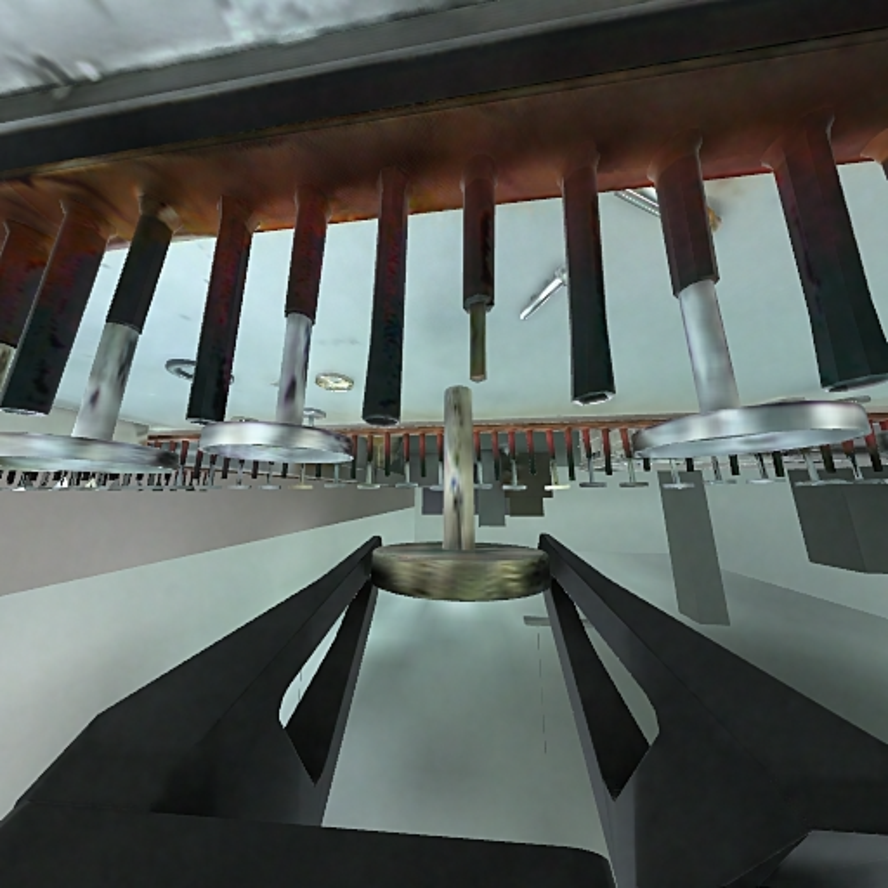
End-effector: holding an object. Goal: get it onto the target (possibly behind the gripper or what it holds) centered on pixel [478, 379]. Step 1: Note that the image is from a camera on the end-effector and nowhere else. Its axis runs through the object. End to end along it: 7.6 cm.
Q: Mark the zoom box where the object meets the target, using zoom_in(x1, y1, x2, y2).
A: zoom_in(360, 310, 540, 490)
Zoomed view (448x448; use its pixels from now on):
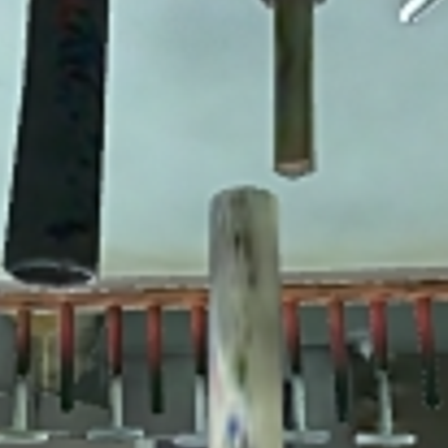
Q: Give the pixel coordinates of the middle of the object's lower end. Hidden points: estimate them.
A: [244, 202]
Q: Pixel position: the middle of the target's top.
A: [294, 172]
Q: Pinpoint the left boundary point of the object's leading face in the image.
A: [210, 204]
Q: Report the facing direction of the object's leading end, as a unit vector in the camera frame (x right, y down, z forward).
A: [0.01, -0.96, 0.27]
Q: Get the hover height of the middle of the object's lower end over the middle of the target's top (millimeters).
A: 8
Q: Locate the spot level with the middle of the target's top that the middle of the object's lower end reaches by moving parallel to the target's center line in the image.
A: [244, 160]
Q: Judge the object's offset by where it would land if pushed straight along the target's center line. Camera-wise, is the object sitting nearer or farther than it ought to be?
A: nearer
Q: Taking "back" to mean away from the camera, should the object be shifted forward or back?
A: back
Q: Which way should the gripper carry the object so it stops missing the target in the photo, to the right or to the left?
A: It should carry it to the right.
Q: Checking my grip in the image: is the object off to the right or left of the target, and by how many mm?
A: Left, 9 mm
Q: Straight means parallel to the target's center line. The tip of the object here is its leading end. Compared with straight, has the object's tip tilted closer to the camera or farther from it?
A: Farther from the camera.
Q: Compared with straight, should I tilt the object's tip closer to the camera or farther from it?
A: Closer to the camera.
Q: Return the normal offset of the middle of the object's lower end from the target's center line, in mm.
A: 11
